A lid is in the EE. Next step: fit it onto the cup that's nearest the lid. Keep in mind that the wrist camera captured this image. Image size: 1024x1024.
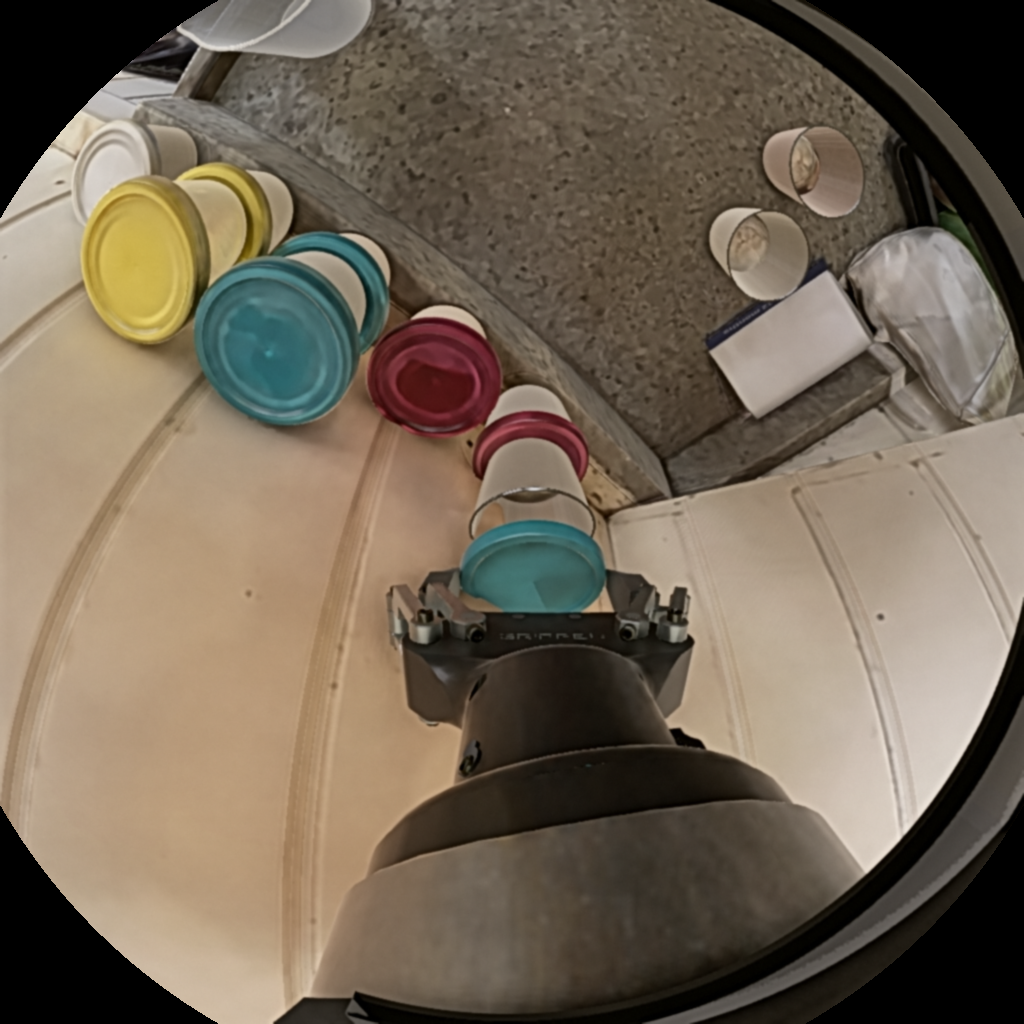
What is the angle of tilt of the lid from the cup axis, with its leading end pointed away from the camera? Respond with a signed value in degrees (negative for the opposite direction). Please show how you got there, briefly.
If it were straight, the lid would be seen about 59° from end-on
It's seen about 50° from end-on
Its back end leans 59 - 50 = 9° toward the camera, so its leading end points away from the camera
Final answer: +9
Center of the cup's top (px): [532, 532]
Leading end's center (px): [532, 573]
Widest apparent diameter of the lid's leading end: 146 px
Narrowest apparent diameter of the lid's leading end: 94 px
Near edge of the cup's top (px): [530, 488]
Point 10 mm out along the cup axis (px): [533, 546]
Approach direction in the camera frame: [-0.01, -0.76, 0.64]
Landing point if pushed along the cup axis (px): [531, 532]
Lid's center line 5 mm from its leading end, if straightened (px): [533, 581]
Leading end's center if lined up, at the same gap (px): [534, 573]
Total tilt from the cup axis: 8°
